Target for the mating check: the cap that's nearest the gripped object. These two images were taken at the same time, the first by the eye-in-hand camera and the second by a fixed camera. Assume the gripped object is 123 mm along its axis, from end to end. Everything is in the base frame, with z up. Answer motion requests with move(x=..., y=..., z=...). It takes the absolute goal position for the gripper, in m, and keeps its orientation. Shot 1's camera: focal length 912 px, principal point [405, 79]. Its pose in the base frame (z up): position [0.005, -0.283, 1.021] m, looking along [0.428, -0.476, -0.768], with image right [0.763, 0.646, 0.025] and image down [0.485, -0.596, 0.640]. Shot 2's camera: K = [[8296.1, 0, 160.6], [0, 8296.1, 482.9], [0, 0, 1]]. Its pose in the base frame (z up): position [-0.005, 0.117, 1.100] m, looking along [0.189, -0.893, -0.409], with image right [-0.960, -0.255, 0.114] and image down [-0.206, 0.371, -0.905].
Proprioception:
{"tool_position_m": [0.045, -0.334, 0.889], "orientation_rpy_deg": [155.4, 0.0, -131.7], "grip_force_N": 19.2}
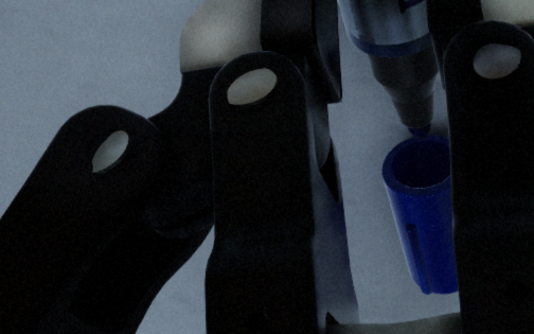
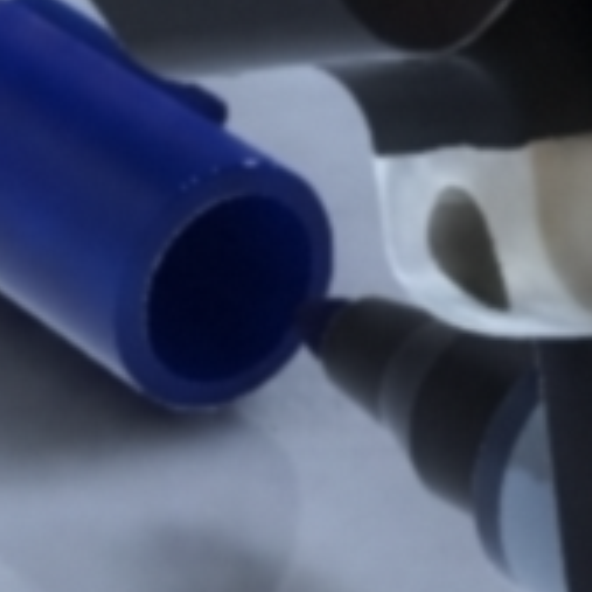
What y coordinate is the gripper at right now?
-0.334 m
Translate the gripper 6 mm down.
move(x=0.045, y=-0.334, z=0.883)
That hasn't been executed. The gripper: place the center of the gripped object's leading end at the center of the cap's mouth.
move(x=0.051, y=-0.341, z=0.887)
